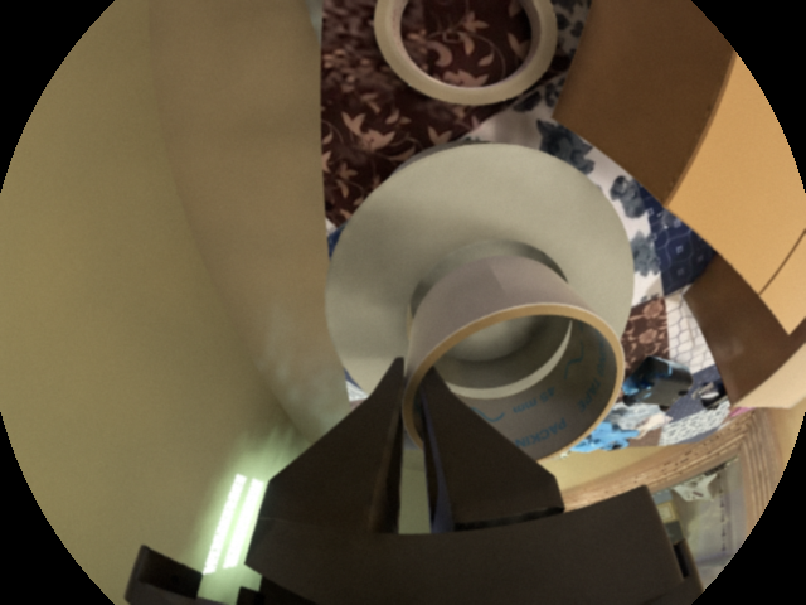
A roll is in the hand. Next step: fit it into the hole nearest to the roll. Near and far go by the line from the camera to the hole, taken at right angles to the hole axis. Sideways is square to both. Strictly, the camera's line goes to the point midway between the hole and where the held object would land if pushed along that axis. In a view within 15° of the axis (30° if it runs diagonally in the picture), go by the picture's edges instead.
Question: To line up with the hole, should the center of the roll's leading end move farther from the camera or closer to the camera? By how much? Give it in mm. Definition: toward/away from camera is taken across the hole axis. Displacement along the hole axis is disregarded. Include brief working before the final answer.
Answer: Leading end at [498, 340], hole at [493, 325]
Gap along the axis ≈ 7.6 mm
Pushed straight in, it lands at [495, 332]
Its miss has a component of 7.1 px farther from the camera
Scale that way ≈ 1.68 px/mm
Offset = 7.1 / 1.68 = 4.2 mm
=> 4.2 mm closer
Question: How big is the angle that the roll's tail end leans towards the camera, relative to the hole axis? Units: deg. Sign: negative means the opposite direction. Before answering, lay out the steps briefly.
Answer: Leading end at [498, 340]
30 mm back along its center line: [512, 383]
If it were straight, that would be at [512, 384]
The difference has a component of 1.0 px closer to the camera
At about 1.77 px/mm, that's 1.0 / 1.77 = 0.6 mm
Its tail end leans asin(0.6 / 30) = 1° that way, so its leading end points farther from the camera
=> 1
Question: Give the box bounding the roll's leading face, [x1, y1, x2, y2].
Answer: [411, 255, 577, 403]
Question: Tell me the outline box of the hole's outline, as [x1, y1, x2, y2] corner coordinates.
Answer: [406, 240, 572, 388]
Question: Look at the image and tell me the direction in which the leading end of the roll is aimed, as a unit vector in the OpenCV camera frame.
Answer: [0.09, -0.43, 0.90]
